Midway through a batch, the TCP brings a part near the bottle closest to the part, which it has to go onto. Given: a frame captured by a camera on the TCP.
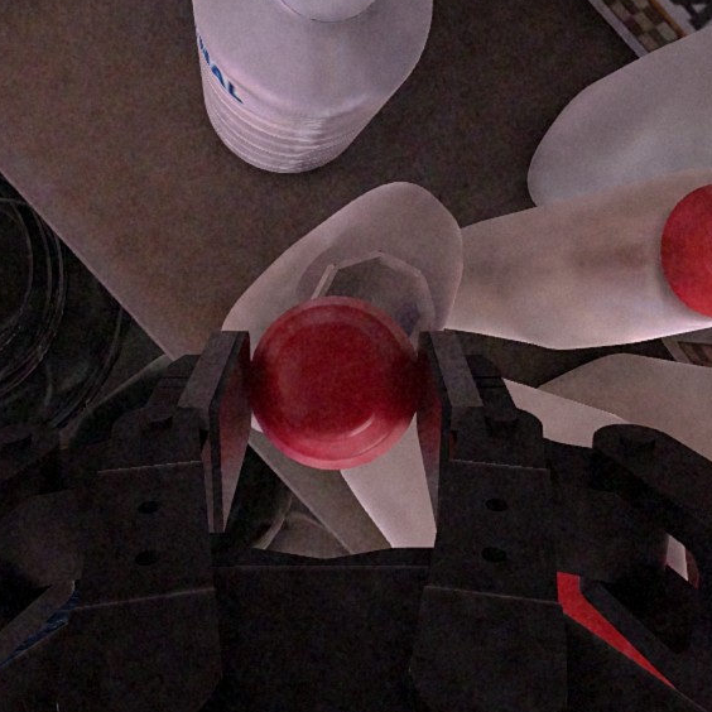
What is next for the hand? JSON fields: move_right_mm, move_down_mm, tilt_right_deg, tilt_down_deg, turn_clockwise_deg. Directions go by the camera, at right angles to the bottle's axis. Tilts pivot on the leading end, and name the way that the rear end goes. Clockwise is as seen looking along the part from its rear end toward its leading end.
{"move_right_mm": 10.7, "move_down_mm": -13.5, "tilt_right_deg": 9, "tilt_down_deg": 7, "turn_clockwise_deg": 0}
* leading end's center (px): [334, 381]
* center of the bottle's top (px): [374, 313]
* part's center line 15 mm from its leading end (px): [332, 381]
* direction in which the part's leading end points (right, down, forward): [-0.01, 0.14, 0.99]
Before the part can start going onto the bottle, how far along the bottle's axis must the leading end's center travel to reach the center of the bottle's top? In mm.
Can't tell exactly when looking along the axis: roughly 0 to 18 mm. A look from the side would settle it.
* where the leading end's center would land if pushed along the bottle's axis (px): [327, 374]
